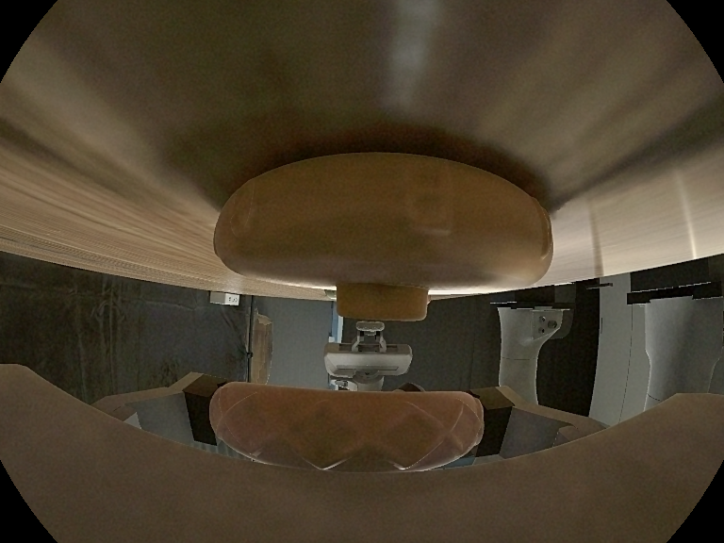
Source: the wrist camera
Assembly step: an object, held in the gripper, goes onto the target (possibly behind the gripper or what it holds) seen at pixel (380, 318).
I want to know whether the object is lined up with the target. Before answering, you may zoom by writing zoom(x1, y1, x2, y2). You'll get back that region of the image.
zoom(90, 113, 520, 543)
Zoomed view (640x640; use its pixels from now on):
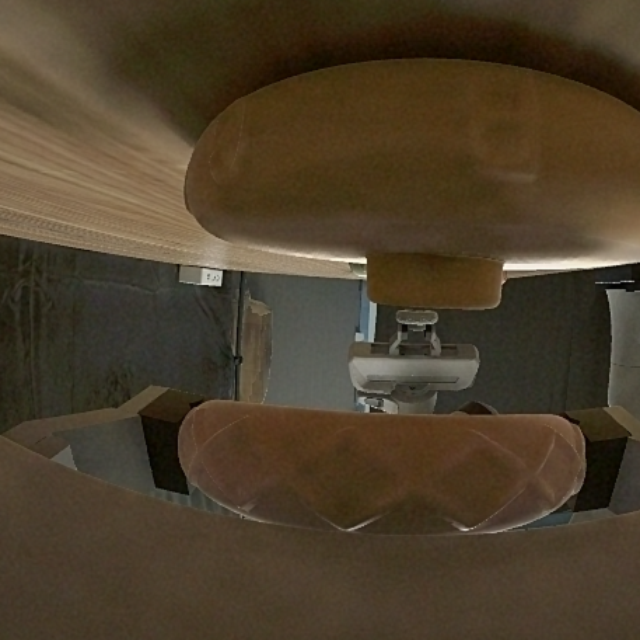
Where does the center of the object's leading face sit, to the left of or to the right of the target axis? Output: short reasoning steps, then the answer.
Leading end at (383, 417), target at (432, 305)
Gap along the axis ≈ 22.9 mm
Pushed straight on, it lands at (389, 303)
Its miss has a component of 43.3 px to the left
Scale that way ≈ 5.18 px/mm
Offset = 43.3 / 5.18 = 8.4 mm
Answer: left
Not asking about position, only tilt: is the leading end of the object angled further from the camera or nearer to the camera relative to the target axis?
further
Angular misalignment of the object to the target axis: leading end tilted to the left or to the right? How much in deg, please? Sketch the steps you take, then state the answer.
Leading end at (383, 417)
20 mm back along its center line: (380, 514)
If it were straight, that would be at (379, 504)
The difference has a component of 2.5 px to the right
At about 4.99 px/mm, that's 2.5 / 4.99 = 0.5 mm
Its tail end leans asin(0.5 / 20) = 1° that way, so its leading end points to the left
Answer: left, 1 deg
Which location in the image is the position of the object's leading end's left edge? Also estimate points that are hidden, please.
(218, 401)
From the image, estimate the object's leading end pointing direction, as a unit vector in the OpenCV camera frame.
[0.03, -0.90, 0.44]
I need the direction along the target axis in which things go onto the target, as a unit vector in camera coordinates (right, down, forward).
[0.05, -0.99, 0.13]
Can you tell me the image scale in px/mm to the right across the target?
5.2
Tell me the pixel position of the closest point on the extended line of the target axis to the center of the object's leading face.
(426, 419)
